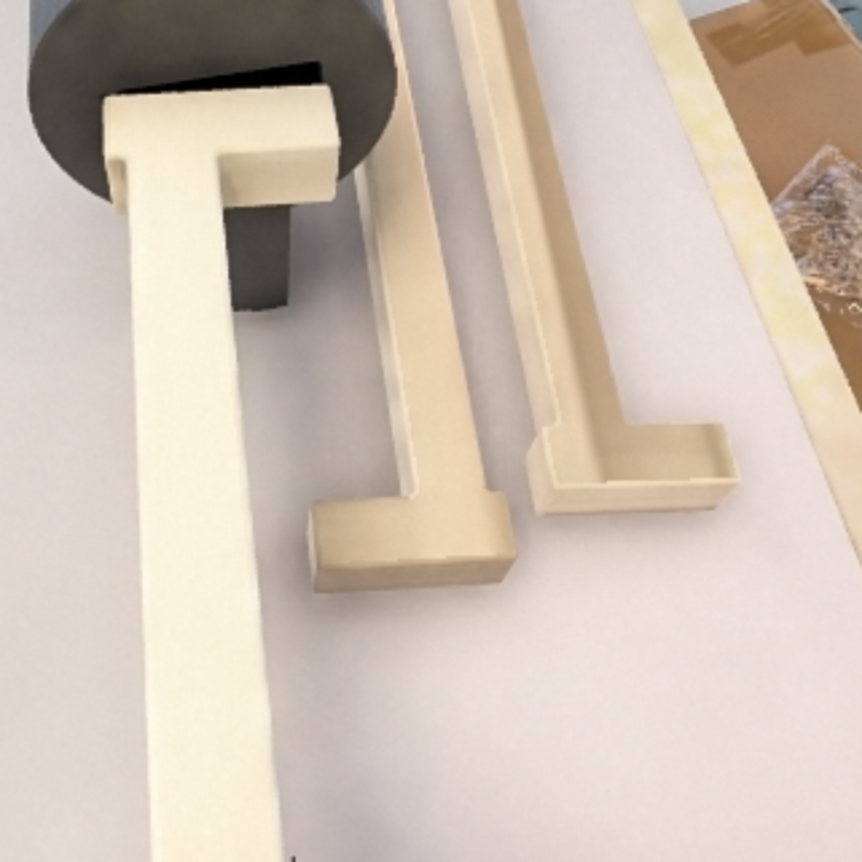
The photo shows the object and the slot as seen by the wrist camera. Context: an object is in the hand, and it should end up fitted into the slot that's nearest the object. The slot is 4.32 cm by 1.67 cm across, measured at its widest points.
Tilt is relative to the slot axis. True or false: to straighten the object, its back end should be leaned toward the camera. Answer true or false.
false
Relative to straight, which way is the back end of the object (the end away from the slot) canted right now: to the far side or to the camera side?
Camera side
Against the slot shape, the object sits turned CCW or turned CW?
CW
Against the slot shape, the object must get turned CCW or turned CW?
CCW
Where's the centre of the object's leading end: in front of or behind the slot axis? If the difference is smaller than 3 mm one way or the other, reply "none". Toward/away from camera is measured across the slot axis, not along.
none
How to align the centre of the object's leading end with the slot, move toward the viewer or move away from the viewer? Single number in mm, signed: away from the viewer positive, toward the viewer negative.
2.1
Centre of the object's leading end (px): (218, 119)
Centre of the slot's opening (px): (215, 108)
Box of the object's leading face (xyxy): [102, 81, 330, 155]
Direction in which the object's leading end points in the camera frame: [-0.10, -0.85, 0.51]
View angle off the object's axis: 44 deg
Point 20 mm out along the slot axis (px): (222, 186)
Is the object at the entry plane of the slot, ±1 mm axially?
No
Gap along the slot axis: 5.0 mm
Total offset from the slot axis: 2.1 mm
